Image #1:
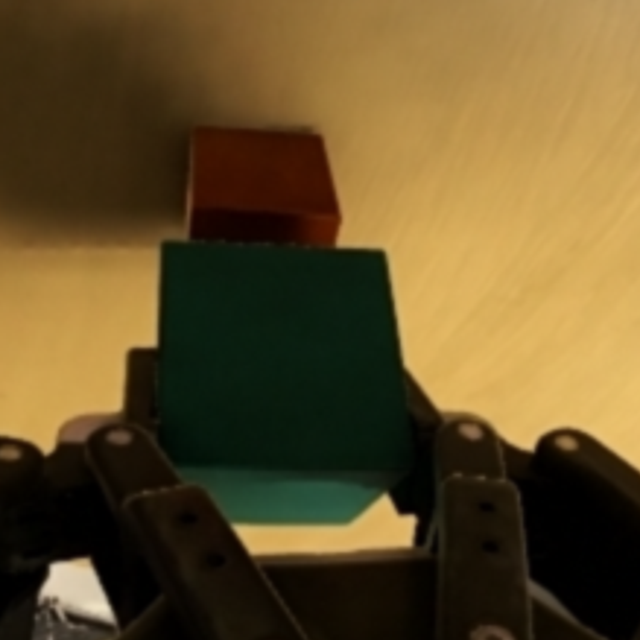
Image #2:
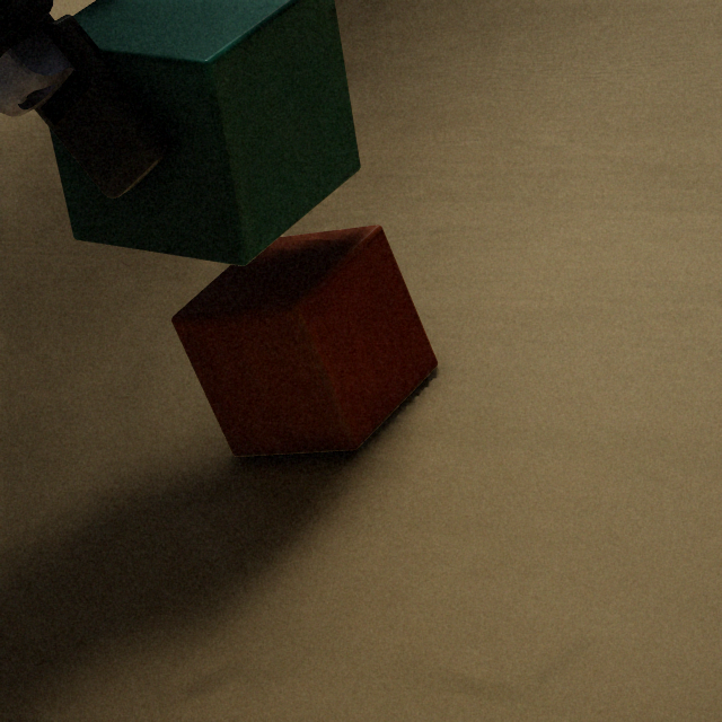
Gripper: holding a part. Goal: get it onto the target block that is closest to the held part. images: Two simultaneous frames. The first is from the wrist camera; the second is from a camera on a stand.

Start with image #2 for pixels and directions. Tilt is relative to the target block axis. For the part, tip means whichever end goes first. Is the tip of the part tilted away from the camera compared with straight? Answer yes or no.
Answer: yes
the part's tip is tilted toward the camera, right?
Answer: no
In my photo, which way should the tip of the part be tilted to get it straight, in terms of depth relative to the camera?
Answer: Toward the camera
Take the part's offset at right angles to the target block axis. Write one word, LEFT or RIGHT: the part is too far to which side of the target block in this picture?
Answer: LEFT
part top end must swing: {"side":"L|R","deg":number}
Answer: {"side":"L","deg":11}
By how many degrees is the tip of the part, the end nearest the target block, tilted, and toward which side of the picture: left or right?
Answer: 11° to the left
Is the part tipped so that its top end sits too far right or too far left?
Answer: right
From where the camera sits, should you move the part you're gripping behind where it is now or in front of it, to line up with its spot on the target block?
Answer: In front
